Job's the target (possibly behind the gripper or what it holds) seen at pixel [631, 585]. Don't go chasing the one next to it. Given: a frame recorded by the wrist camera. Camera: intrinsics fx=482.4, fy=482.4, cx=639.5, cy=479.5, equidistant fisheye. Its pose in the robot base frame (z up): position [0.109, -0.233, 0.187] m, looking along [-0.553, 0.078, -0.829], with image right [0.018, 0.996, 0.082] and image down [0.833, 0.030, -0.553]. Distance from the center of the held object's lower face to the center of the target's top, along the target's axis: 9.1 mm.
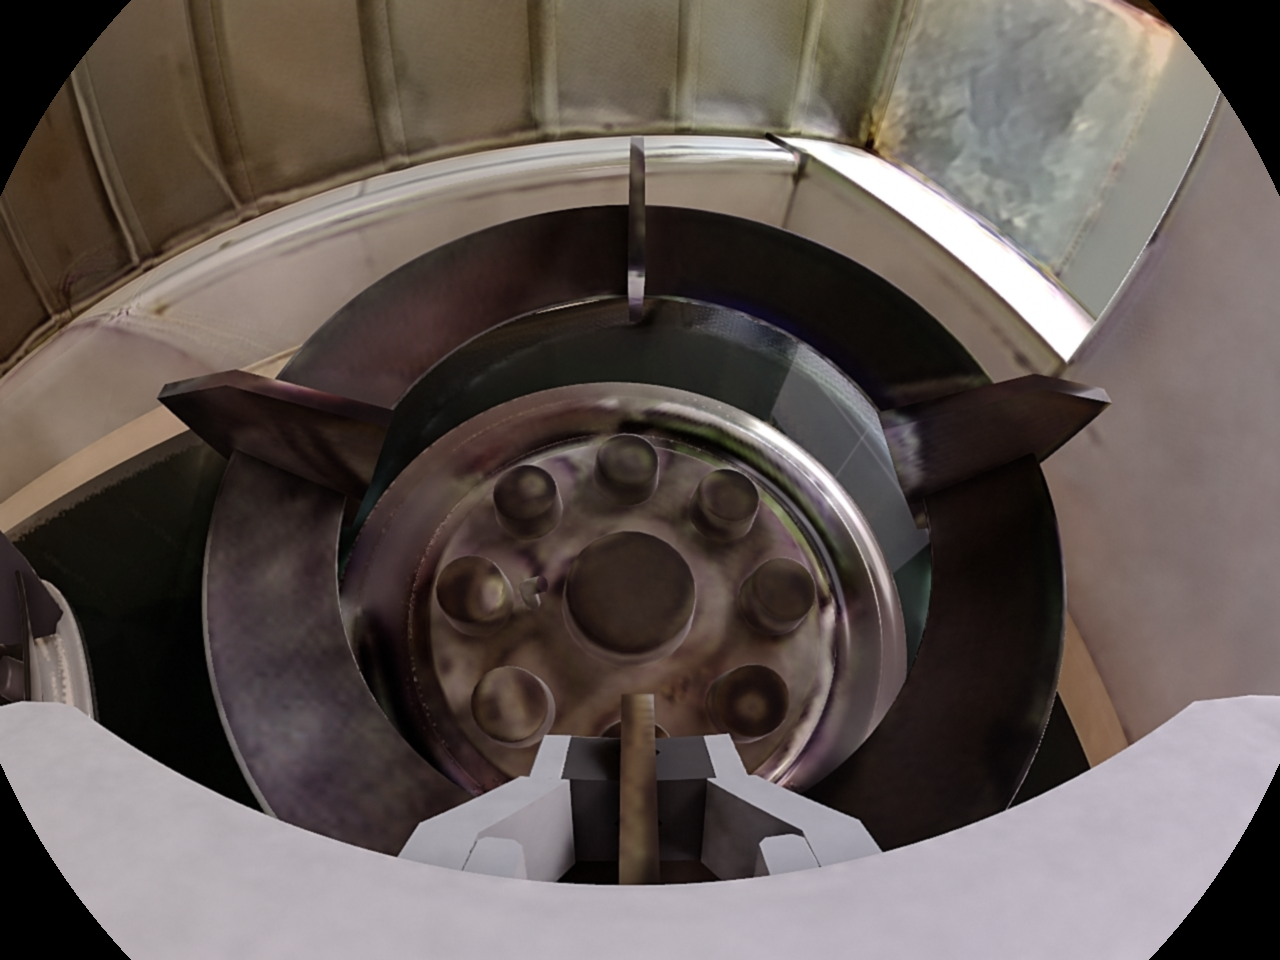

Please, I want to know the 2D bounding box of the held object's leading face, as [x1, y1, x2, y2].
[321, 301, 947, 912]
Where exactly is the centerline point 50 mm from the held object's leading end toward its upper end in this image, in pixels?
[636, 427]
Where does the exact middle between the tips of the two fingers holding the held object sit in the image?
[636, 764]
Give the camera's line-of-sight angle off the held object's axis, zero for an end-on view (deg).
27°
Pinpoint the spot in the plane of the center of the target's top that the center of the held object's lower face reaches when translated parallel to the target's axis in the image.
[633, 540]
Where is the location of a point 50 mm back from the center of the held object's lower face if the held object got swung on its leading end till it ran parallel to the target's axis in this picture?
[651, 423]
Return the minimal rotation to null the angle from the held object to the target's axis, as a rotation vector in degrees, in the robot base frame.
[-4, -1, 0]
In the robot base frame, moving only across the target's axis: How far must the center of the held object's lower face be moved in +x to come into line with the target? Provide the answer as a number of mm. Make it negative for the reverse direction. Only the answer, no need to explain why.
16.0
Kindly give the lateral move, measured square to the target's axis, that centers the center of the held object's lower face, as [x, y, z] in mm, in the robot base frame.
[16.0, -0.7, 0.0]
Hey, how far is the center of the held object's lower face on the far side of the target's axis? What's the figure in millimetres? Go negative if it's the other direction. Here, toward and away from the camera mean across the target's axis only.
15.9
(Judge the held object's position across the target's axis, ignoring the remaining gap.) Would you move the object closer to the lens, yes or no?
Yes
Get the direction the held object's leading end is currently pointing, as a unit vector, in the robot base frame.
[-0.02, 0.07, -1.00]
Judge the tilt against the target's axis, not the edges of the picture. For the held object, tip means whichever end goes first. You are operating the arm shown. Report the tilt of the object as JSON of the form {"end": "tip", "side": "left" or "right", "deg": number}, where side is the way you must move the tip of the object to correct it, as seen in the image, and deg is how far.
{"end": "tip", "side": "left", "deg": 4}
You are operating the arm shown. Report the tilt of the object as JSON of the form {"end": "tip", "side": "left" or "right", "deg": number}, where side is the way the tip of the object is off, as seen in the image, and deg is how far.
{"end": "tip", "side": "right", "deg": 4}
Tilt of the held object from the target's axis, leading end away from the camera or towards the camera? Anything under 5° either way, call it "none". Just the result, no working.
none
